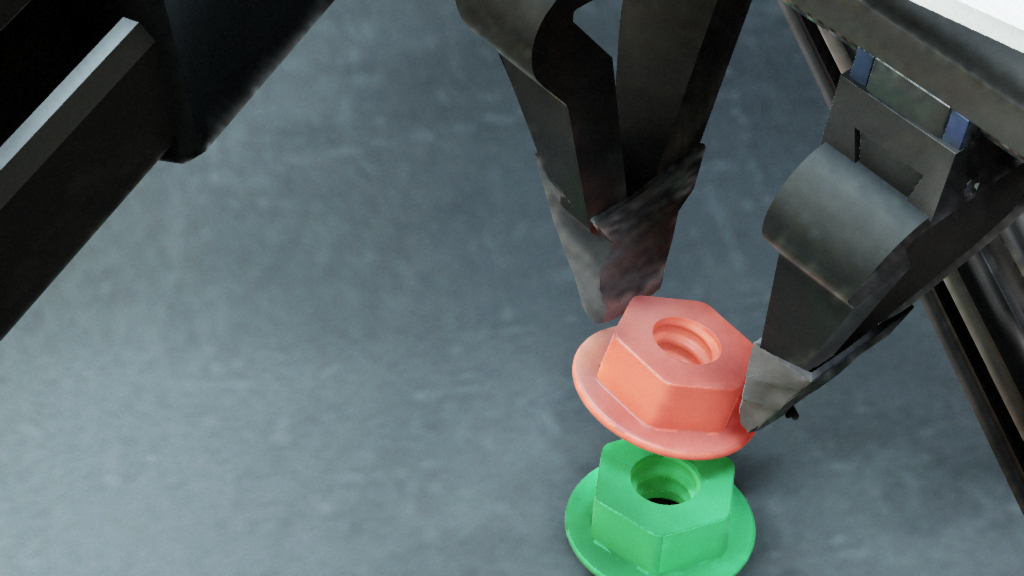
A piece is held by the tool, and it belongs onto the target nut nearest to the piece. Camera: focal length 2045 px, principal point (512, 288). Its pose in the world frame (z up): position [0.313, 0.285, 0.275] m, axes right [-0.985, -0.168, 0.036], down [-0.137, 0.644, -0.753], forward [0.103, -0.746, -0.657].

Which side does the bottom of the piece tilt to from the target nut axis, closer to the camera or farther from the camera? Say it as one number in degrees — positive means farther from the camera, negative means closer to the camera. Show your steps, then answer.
Bottom at (664, 395)
10 mm back along its center line: (681, 352)
If it were straight, that would be at (668, 353)
The difference has a component of 3.9 px farther from the camera
At about 3.9 px/mm, that's 3.9 / 3.9 = 1.0 mm
Its top leans asin(1.0 / 10) = 6° that way, so its bottom points closer to the camera
Final answer: -6
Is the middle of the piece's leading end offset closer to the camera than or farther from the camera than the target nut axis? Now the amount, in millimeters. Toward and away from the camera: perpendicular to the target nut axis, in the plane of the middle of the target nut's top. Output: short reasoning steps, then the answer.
Bottom at (664, 395), target nut at (666, 478)
Gap along the axis ≈ 10.7 mm
Pushed straight on, it lands at (659, 437)
Its miss has a component of 39.8 px farther from the camera
Scale that way ≈ 4.01 px/mm
Offset = 39.8 / 4.01 = 9.9 mm
Final answer: farther, 9.9 mm
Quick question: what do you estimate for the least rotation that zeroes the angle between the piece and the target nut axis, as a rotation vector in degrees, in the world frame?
[-6, 13, 0]
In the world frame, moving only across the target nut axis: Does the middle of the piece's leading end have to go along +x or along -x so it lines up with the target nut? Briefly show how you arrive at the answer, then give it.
Move right ≈ 2.1 mm, along [-1.00, -0.03, 0.00]
Move farther from the camera ≈ -9.9 mm, along [0.03, -1.00, 0.00]
x: 2.1 × -1.0 + -9.9 × 0.03 = -2.4 mm
Final answer: -x
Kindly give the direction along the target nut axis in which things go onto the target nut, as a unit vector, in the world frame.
[0.00, 0.00, -1.00]
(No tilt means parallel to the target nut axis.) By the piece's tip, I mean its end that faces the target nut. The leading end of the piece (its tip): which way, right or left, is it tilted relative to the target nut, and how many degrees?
Left, 13°
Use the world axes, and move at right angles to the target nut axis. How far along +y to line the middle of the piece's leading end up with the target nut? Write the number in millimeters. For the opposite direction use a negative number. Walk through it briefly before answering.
Move right ≈ 2.1 mm, along [-1.00, -0.03, 0.00]
Move farther from the camera ≈ -9.9 mm, along [0.03, -1.00, 0.00]
y: 2.1 × -0.03 + -9.9 × -1.0 = 9.8 mm
Final answer: 9.8
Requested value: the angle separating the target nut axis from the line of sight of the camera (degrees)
44°
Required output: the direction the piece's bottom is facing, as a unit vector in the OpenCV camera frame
[-0.27, 0.77, 0.58]
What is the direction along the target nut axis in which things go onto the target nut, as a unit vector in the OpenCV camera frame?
[-0.04, 0.75, 0.66]
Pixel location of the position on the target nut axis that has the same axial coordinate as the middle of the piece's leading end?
(671, 436)
